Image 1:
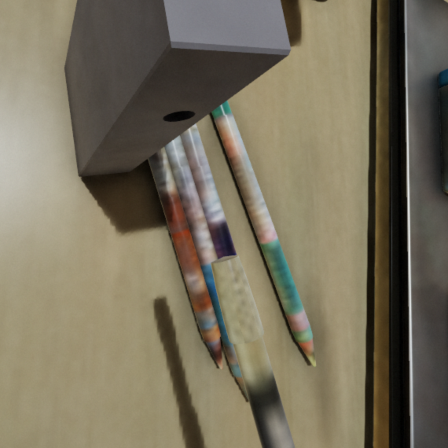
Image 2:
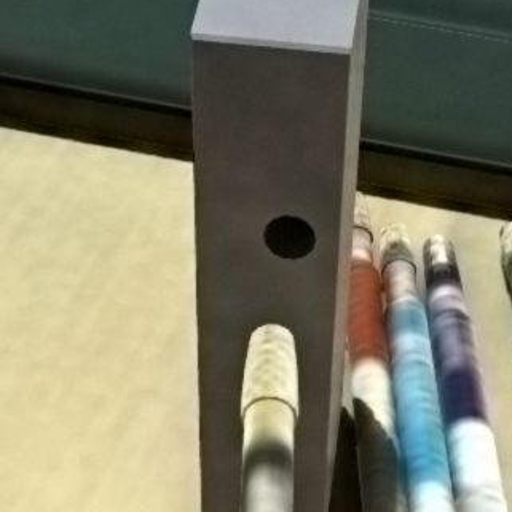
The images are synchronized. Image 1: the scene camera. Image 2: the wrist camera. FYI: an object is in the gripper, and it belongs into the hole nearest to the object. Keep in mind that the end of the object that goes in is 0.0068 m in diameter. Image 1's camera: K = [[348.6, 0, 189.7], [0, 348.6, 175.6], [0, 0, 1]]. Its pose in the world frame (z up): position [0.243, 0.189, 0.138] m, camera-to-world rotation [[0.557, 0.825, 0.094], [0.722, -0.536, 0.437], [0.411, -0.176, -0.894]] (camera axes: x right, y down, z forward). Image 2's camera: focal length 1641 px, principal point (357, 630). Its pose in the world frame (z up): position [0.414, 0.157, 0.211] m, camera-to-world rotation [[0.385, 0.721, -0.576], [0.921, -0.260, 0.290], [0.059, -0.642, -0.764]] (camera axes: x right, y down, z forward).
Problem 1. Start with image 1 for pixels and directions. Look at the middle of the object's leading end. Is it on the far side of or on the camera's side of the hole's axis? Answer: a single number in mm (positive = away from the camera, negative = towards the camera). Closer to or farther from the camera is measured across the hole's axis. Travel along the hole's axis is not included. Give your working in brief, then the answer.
Image 1: leading end at (223, 256), hole at (179, 116)
Image 2: leading end at (272, 340), hole at (289, 237)
Let g be the gap along the axis, d the offset away from image 1's camera, and s the offset to the right in image 1
s ≈ 4.2 mm
In image 1 it looks 27.9 mm out along the axis: 0.96 g + 0.28 d - 0.01 s = 27.9
In image 2 it looks 0.1 mm across the axis (right is positive): 0.56 d + 0.83 s = 0.1
Solving: g = 30.9 mm, d = -6.0 mm
Answer: -6.0
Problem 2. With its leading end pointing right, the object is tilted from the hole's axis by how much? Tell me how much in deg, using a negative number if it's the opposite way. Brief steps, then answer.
Leading end at (223, 256)
20 mm back along its center line: (253, 361)
If it were straight, that would be at (242, 363)
The difference has a component of 11.5 px right
At about 5.34 px/mm, that's 11.5 / 5.34 = 2.2 mm
Its tail end leans asin(2.2 / 20) = 6° that way, so its leading end points left
Answer: -6
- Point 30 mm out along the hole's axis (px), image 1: (201, 251)
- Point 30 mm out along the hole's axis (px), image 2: (264, 379)
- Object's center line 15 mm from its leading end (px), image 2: (269, 417)
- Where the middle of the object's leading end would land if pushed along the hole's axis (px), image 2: (297, 193)
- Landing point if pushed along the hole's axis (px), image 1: (197, 104)
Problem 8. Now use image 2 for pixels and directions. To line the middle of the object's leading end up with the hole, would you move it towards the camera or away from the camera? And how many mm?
Away, 7.5 mm
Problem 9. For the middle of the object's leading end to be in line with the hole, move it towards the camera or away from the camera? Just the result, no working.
Away
